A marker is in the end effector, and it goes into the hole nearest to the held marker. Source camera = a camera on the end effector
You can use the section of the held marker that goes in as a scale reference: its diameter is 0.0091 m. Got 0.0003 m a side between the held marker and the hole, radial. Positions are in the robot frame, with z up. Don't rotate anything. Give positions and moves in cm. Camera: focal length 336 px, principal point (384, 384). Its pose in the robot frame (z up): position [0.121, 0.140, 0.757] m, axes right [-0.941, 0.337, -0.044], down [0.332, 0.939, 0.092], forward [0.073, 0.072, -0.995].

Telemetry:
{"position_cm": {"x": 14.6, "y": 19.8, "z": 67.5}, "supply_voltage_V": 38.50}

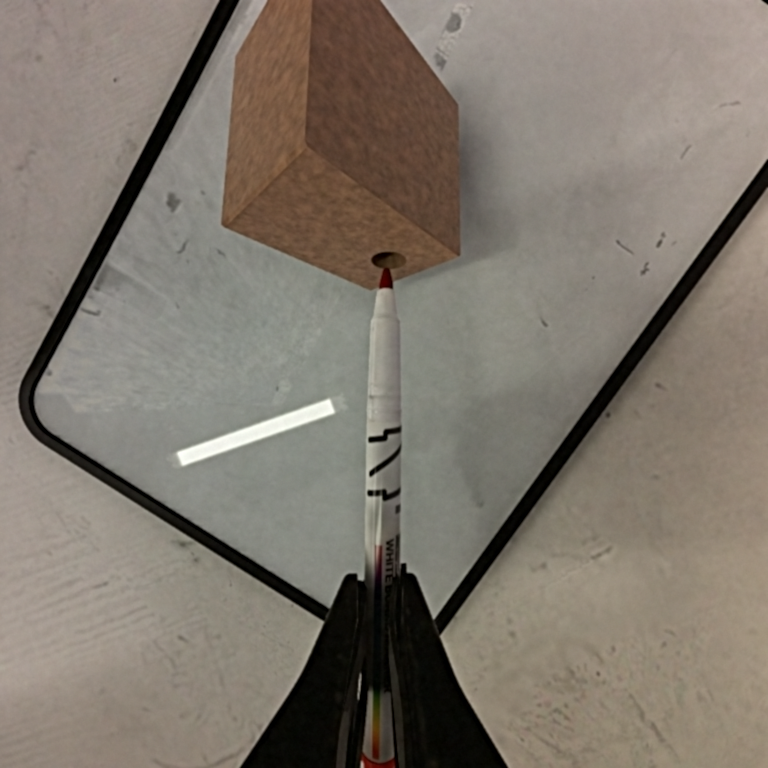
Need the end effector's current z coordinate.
67.5

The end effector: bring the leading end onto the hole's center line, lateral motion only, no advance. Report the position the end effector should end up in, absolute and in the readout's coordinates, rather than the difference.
{"x": 14.5, "y": 19.8, "z": 67.5}
